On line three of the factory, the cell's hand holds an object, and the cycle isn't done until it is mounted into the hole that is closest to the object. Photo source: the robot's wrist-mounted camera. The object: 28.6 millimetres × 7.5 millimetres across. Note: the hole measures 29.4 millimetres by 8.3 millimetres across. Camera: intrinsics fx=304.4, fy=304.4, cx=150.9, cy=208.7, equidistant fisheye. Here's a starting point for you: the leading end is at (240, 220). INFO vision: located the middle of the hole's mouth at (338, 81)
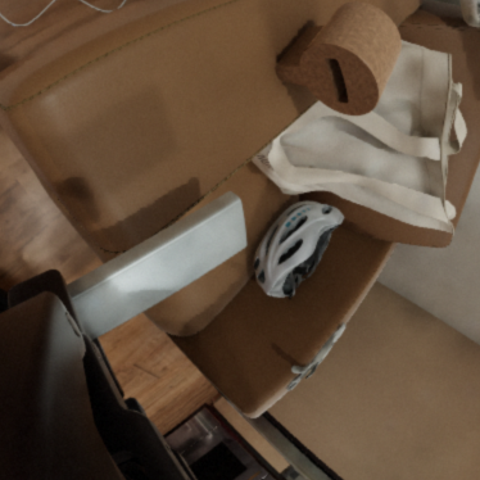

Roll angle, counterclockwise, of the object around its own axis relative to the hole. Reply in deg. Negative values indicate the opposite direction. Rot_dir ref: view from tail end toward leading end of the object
-2
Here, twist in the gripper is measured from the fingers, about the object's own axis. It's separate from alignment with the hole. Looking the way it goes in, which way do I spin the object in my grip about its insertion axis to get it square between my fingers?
Counterclockwise
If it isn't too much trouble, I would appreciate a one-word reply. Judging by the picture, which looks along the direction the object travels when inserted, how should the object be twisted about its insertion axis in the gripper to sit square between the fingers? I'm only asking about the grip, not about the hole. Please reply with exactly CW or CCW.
CCW
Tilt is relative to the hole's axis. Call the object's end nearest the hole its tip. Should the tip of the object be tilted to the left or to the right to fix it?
The tip should be tilted to the left.
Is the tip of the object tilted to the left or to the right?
The tip is tilted to the right.
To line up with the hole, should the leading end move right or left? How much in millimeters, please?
left, 0.6 mm
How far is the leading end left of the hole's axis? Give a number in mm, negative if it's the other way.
-0.6
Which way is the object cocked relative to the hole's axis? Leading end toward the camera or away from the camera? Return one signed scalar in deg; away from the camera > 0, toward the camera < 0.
12
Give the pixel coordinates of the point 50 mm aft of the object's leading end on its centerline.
(135, 285)
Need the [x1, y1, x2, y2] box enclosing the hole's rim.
[325, 58, 348, 103]
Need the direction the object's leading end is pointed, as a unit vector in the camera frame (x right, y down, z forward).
[0.86, -0.48, 0.18]
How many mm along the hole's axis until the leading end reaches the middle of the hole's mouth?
94.6 mm
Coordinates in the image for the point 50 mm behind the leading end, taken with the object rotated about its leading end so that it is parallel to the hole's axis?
(162, 313)
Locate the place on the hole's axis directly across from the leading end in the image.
(239, 220)
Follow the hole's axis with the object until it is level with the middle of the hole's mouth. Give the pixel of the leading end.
(339, 81)
